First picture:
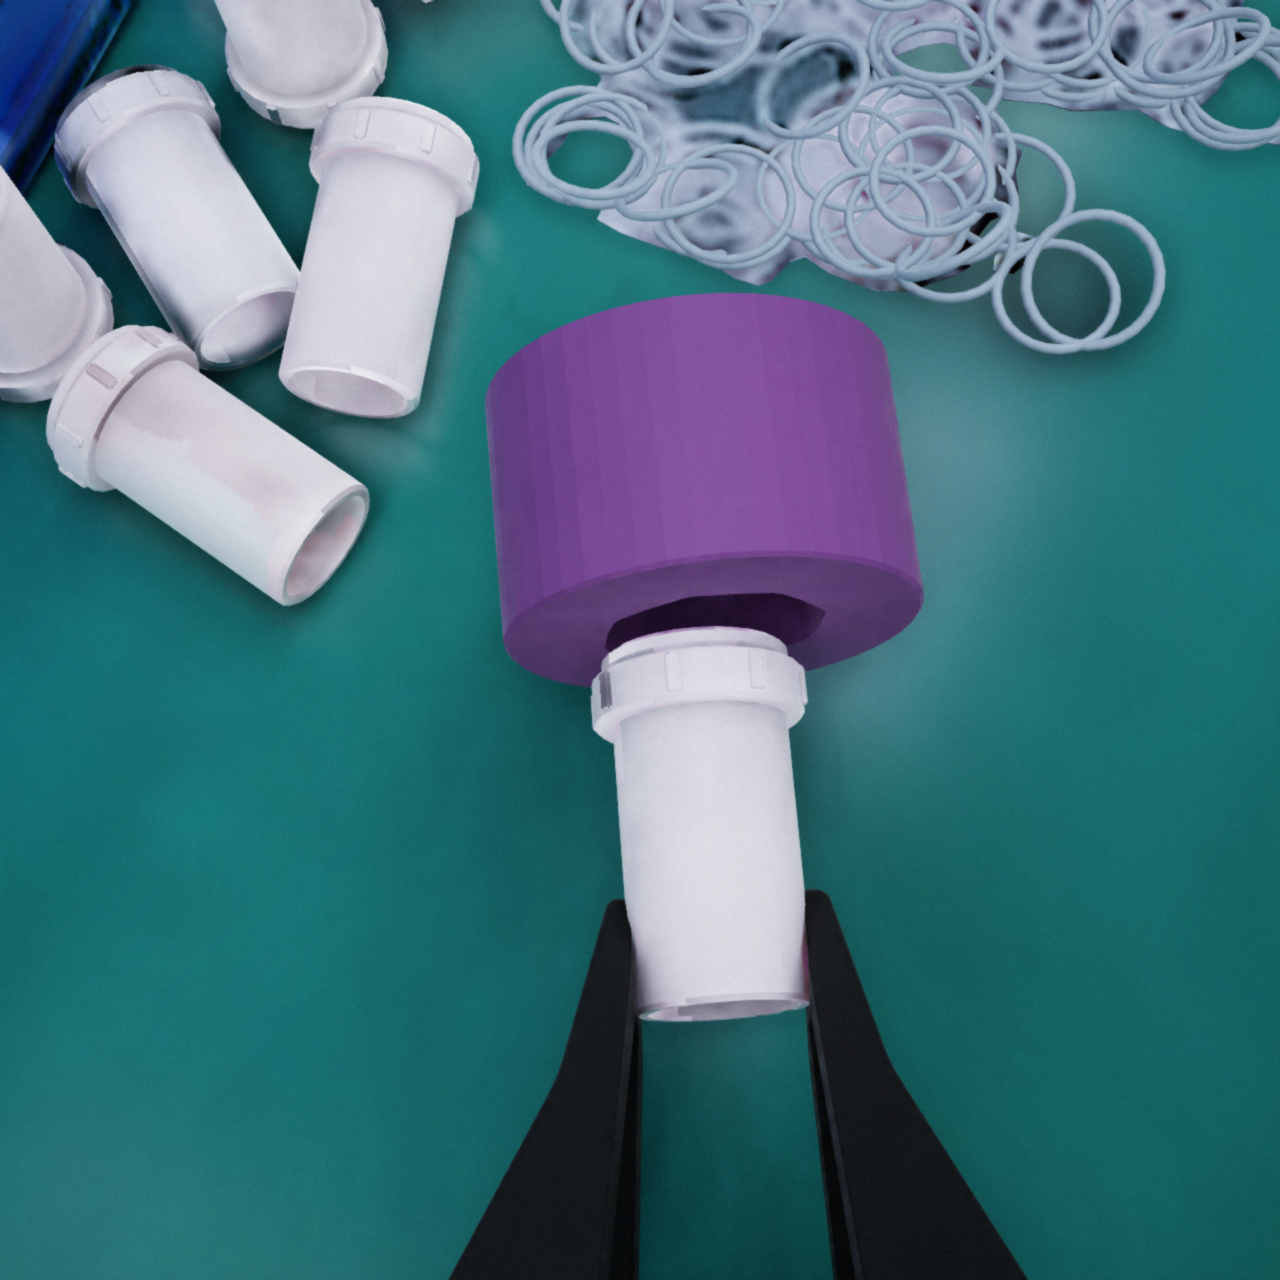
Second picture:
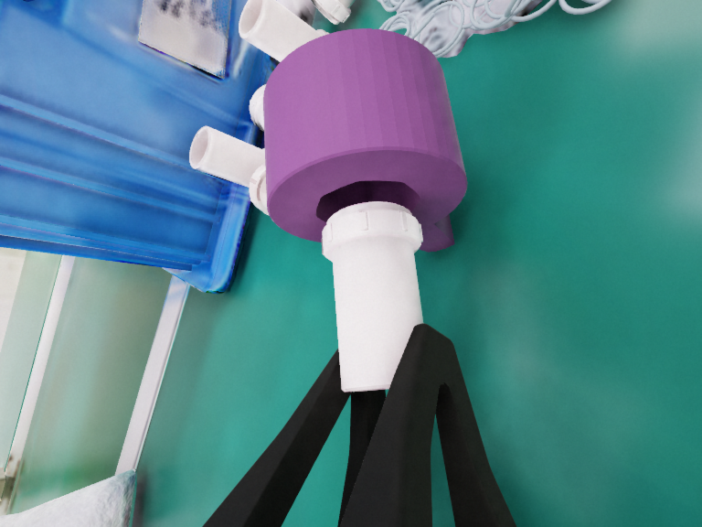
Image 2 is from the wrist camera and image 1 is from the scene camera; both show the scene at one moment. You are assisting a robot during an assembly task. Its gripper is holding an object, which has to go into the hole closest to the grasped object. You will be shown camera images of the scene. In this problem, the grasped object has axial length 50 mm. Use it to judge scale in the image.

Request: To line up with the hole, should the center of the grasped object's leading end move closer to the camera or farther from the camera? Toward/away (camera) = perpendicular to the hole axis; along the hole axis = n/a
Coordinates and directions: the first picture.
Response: closer

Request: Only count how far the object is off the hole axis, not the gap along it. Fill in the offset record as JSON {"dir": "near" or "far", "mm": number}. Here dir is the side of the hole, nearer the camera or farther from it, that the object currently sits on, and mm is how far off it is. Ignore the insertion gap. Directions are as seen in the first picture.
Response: {"dir": "far", "mm": 4.0}

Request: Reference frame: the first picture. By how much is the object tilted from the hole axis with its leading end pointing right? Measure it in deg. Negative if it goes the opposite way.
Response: 1
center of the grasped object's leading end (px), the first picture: [693, 654]
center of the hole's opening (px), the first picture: [714, 630]
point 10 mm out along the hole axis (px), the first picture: [721, 698]
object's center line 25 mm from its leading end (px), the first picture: [708, 825]
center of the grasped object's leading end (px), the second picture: [369, 220]
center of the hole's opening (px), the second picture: [367, 207]
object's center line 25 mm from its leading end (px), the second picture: [377, 298]
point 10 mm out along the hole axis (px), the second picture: [371, 237]
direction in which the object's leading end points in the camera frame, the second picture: [-0.08, -0.95, 0.31]
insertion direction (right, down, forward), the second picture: [-0.10, -0.94, 0.33]
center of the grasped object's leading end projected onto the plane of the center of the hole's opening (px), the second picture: [368, 214]
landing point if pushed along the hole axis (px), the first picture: [692, 641]

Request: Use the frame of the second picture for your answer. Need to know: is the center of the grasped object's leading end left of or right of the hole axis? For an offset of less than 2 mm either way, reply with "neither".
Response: neither

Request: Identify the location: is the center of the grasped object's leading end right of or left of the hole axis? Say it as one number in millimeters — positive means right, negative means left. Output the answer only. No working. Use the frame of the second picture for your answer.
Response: 0.0
